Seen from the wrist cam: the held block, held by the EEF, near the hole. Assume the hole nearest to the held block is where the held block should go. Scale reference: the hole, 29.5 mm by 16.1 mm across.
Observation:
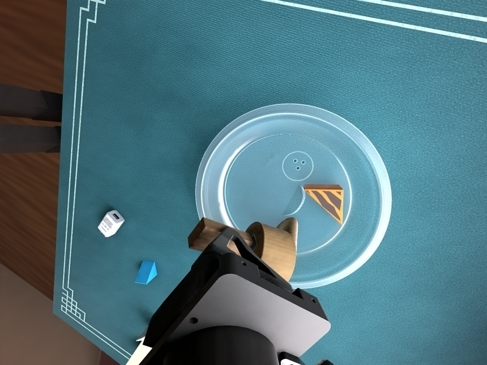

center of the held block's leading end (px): (243, 246)
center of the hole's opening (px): (249, 249)
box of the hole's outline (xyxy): [242, 234, 256, 265]
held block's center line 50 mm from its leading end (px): (204, 234)
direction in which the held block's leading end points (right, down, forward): [0.73, 0.40, 0.54]
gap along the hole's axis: 6.8 mm
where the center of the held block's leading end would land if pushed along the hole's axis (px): (249, 248)
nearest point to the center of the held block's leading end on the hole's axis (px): (243, 248)
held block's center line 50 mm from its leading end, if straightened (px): (199, 234)
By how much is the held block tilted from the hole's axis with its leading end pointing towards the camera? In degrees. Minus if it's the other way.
-18
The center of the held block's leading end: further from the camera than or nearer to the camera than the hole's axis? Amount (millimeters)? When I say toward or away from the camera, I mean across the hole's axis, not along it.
Hard to tell from this view: probably between 9.0 mm nearer and 3.0 mm further. A closer look or another angle would help.
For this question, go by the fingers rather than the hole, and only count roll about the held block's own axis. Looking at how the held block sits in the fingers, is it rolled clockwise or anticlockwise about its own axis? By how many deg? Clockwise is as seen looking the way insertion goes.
0°
